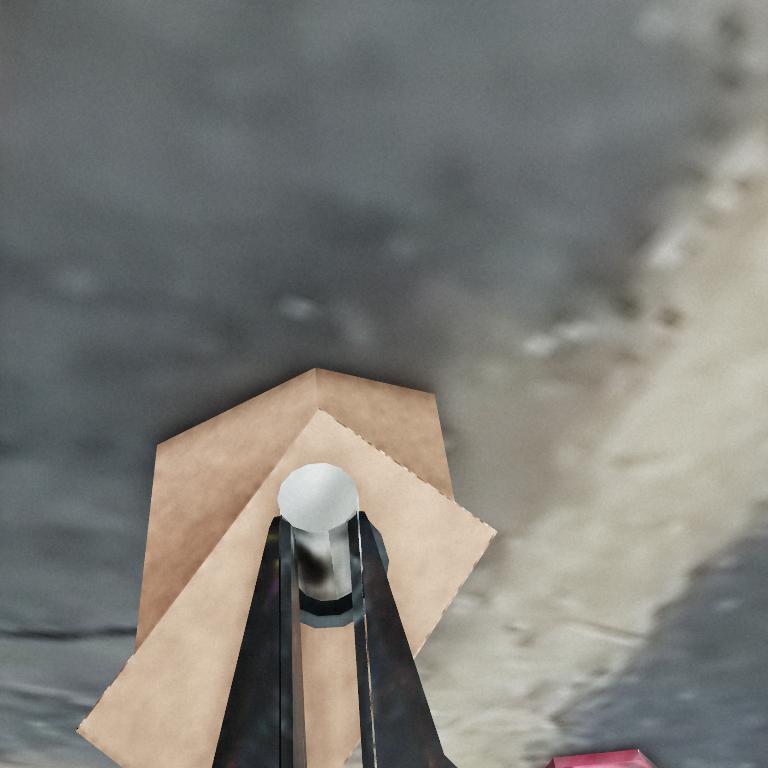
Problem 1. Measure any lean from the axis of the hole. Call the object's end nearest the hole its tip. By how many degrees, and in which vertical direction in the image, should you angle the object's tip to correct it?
21° up

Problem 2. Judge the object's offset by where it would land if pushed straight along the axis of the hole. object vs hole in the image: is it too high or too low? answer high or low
low

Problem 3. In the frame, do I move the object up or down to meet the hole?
up

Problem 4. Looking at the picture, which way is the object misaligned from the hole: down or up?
Down

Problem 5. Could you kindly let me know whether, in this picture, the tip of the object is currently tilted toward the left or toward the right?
The tip is tilted toward the right.

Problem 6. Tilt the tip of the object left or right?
Left

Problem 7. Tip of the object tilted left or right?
Right
